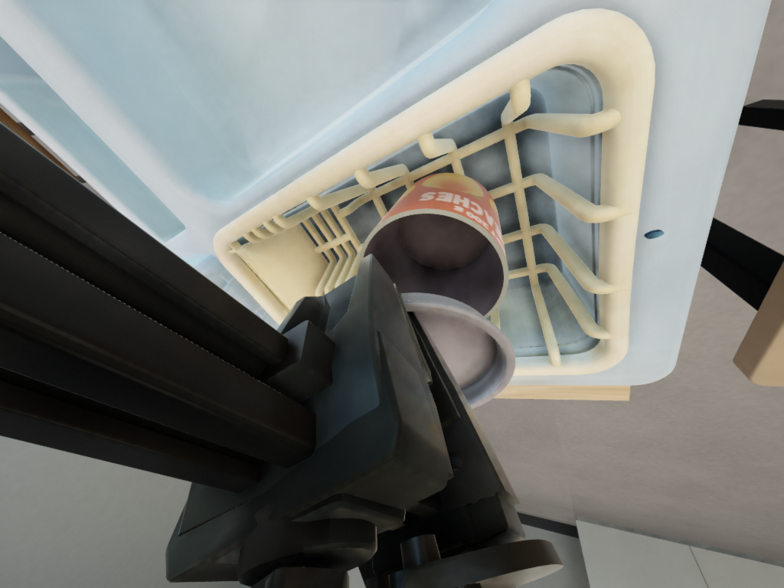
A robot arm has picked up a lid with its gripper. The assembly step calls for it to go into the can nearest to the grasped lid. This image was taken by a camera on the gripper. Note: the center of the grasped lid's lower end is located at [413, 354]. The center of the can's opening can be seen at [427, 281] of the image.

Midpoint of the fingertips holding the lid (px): [368, 308]
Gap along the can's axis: 29.5 mm
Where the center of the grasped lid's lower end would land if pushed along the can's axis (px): [427, 302]
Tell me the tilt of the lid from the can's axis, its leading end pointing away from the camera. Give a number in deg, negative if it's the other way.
2.8
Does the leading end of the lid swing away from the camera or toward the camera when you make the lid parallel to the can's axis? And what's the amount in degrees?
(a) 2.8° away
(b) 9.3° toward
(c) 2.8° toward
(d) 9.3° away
c
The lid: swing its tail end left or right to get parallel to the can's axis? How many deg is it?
11.8° left
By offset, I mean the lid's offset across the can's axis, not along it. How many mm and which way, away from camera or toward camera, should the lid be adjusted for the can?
11.8 mm toward the camera.
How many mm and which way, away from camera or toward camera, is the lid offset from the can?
11.8 mm away from the camera.
